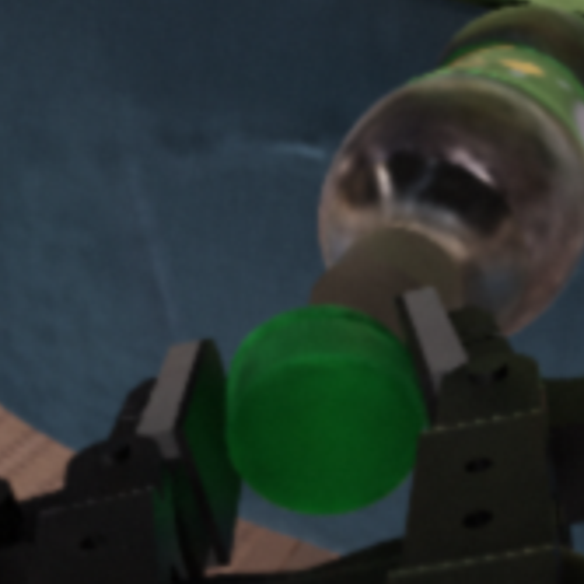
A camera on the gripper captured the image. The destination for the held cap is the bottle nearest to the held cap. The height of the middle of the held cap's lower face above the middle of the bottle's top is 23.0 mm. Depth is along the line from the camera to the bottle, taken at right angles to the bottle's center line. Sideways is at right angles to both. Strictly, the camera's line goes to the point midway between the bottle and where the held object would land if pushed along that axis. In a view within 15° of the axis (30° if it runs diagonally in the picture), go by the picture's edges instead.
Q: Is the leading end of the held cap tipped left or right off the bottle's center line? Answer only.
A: left
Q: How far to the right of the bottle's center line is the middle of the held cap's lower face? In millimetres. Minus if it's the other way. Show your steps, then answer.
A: Leading end at (320, 385), bottle at (372, 321)
Gap along the axis ≈ 23.0 mm
Pushed straight on, it lands at (370, 321)
Its miss has a component of 1.8 px left
Scale that way ≈ 5.43 px/mm
Offset = 1.8 / 5.43 = 0.3 mm
Final answer: -0.3
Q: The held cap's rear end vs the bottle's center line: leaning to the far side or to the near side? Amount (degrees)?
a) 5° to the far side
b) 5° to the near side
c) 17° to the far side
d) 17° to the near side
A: d
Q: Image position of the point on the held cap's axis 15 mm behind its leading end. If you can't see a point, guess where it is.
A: (325, 433)
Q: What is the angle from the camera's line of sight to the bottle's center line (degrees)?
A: 36°
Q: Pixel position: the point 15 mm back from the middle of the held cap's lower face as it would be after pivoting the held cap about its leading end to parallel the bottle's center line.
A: (281, 434)
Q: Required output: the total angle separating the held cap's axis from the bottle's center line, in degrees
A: 26°
